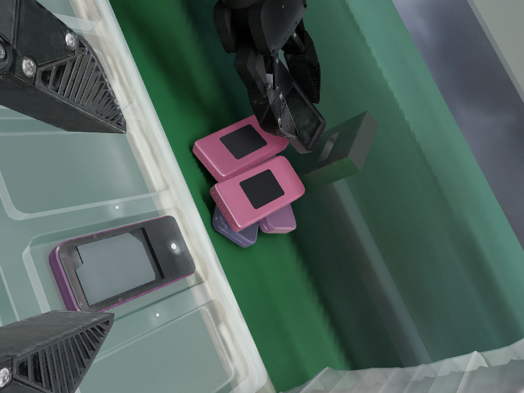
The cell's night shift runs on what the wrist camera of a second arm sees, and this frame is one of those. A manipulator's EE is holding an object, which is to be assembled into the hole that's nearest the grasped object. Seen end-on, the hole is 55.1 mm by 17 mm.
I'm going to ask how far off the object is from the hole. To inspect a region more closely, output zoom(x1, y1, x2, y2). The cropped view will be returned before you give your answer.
zoom(220, 60, 360, 200)
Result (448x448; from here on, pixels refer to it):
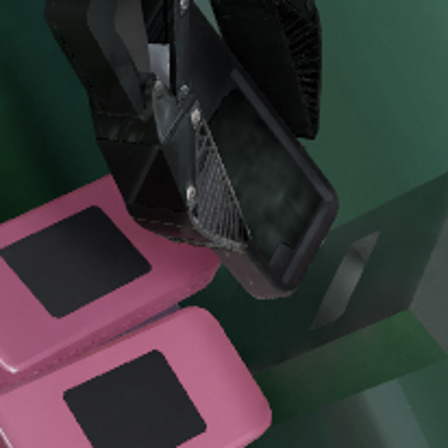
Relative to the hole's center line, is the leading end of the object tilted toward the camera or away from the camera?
away
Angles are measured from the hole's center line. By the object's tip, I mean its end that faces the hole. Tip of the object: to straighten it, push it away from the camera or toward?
Toward
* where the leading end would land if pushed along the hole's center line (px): (336, 292)
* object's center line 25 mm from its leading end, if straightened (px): (264, 208)
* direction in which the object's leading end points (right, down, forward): [0.60, 0.61, 0.51]
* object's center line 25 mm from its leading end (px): (268, 210)
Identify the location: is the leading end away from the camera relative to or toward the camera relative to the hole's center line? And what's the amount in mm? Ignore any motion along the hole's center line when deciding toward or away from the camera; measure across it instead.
Unclear from this view: probably between 11.0 mm toward and 0.0 mm. A closer look or another angle would help.
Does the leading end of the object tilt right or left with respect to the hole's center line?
left
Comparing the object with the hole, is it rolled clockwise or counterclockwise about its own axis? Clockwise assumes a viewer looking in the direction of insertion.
clockwise
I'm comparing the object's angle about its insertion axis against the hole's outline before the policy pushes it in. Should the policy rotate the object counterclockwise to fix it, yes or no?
Yes.
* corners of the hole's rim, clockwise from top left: (350, 244), (382, 228), (340, 317), (307, 332)
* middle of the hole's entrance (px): (345, 279)
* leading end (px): (305, 256)
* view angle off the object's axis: 60 deg
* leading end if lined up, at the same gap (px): (314, 243)
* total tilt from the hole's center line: 10 deg
